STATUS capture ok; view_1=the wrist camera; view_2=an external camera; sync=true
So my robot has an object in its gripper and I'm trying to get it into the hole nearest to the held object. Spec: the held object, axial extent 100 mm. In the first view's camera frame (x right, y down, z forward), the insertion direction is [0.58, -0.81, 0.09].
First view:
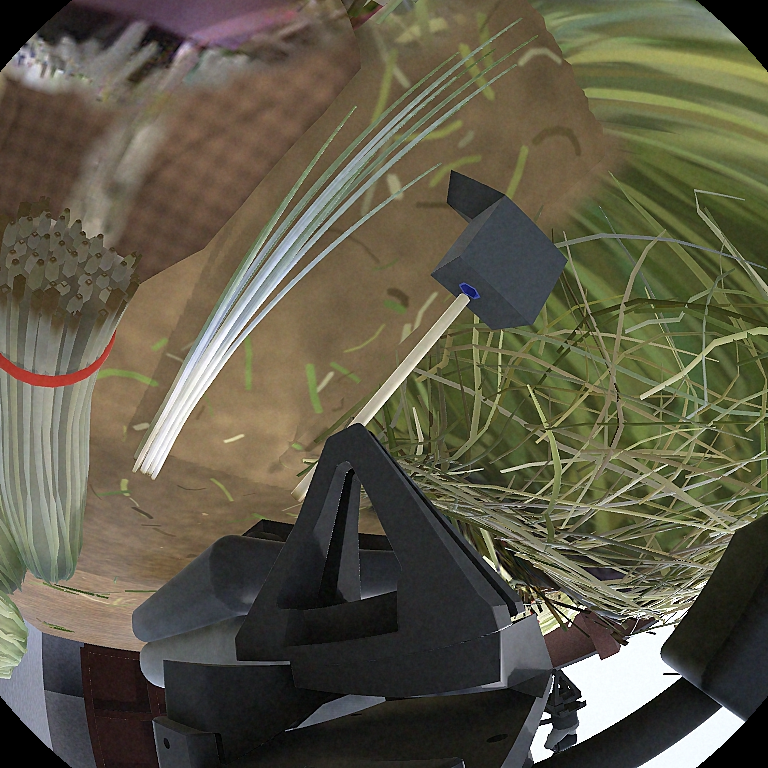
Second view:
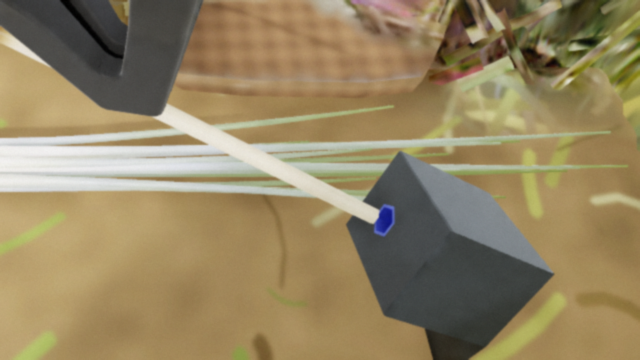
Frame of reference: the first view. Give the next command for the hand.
Swing the object's back end 5 degrees right and 3 degrees farther from the camera, pivoting on its leading end. Then slide it straight in.
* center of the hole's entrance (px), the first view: (469, 291)
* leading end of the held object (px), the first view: (464, 297)
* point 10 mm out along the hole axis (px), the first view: (456, 309)
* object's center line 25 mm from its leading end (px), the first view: (427, 342)
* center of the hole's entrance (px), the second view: (384, 219)
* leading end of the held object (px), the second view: (374, 216)
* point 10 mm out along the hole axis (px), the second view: (355, 208)
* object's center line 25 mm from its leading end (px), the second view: (298, 178)
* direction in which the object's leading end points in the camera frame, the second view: [0.83, 0.41, 0.38]
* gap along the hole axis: 3.5 mm
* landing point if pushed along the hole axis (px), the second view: (384, 220)
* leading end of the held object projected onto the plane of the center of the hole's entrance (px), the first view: (469, 291)
